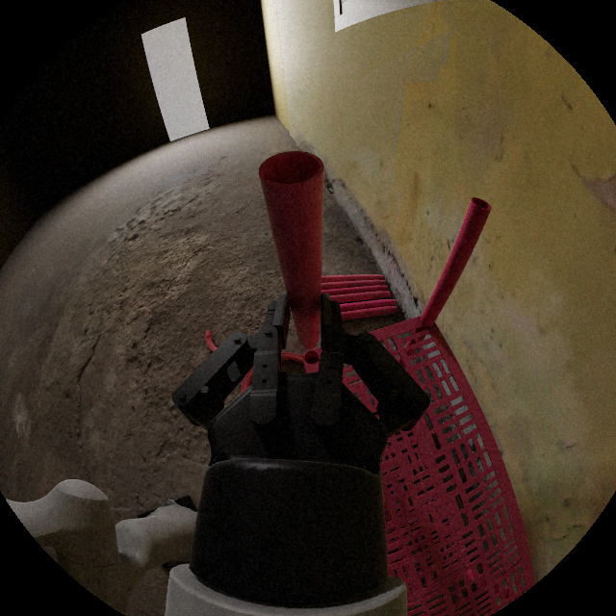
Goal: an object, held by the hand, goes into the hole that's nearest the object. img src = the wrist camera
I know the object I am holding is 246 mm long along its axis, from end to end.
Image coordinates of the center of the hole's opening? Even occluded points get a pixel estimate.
(311, 357)
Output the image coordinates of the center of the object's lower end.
(309, 342)
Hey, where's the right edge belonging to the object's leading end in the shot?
(316, 341)
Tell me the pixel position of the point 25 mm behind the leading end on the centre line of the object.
(308, 337)
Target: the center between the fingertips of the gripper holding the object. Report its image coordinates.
(304, 309)
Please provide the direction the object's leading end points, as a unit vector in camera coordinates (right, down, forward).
[0.03, 0.39, 0.92]
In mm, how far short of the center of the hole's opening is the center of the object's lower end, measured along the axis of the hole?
Can't tell exactly at this size: about 38 to 76 mm. A closer look would settle it.
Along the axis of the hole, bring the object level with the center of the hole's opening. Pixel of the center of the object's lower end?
(312, 360)
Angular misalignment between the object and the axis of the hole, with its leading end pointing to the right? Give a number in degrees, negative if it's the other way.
-1
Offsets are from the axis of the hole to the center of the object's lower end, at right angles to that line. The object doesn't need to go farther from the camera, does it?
Yes, it does.
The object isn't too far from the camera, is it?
No, it isn't.
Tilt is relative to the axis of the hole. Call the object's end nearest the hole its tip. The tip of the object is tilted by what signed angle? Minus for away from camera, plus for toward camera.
-13°
